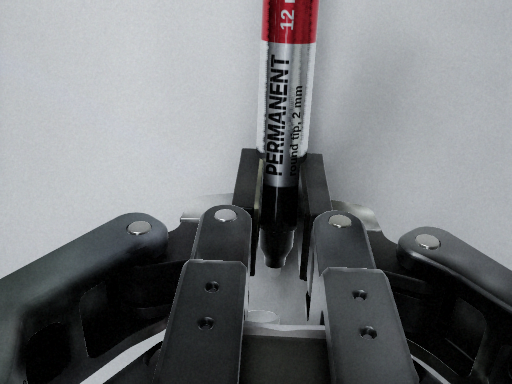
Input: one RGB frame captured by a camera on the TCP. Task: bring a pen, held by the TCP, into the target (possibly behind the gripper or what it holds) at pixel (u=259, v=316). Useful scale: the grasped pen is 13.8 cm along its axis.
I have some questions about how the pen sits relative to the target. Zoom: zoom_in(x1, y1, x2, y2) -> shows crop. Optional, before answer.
zoom_in(170, 180, 370, 380)
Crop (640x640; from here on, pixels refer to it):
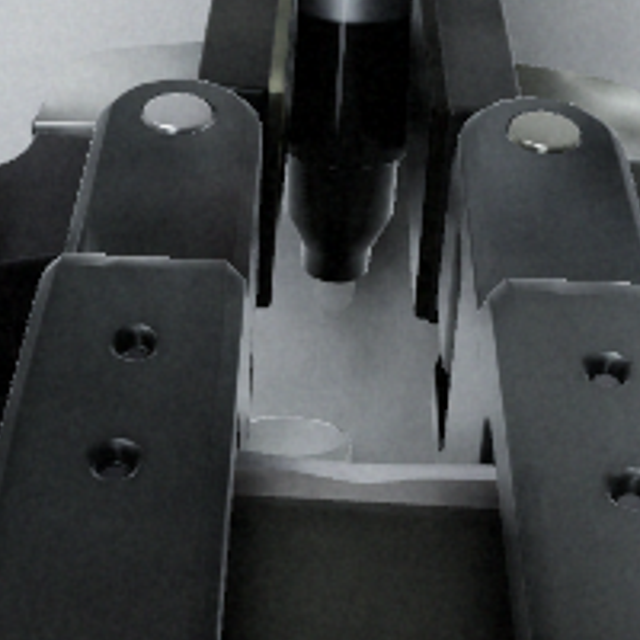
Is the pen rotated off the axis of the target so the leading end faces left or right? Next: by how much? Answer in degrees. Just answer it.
left, 1°
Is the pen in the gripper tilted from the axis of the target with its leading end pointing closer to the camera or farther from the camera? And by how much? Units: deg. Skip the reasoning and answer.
farther, 18°
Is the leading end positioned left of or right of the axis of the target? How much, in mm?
right, 4.2 mm
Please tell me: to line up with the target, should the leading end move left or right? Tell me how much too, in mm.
left, 4.2 mm
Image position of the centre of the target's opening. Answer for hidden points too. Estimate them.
(287, 436)
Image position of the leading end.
(331, 315)
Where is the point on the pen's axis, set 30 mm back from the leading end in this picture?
(347, 53)
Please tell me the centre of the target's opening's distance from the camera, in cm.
17.7 cm
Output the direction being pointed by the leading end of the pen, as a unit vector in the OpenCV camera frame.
[-0.04, 0.92, 0.40]
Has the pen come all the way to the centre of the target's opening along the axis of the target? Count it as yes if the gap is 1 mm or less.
no
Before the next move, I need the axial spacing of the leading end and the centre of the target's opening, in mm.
13.2 mm
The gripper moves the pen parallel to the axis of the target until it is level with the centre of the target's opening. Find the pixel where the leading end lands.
(327, 438)
